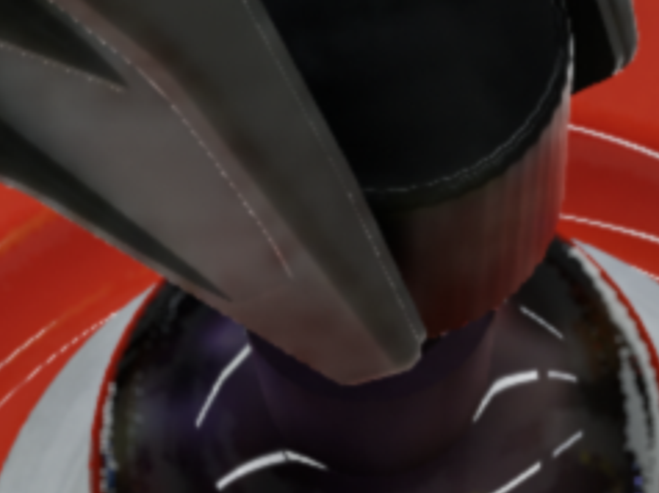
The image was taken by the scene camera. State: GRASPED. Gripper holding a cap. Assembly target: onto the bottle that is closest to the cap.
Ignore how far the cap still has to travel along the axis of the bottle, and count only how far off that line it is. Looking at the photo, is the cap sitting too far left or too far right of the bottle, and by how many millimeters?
Too far right, 2.2 mm
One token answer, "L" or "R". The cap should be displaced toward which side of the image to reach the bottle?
L
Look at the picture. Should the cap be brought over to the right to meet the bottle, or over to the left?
left
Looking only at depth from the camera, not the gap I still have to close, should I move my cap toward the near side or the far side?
Toward the far side.
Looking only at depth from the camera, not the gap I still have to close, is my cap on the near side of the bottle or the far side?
It's on the near side.
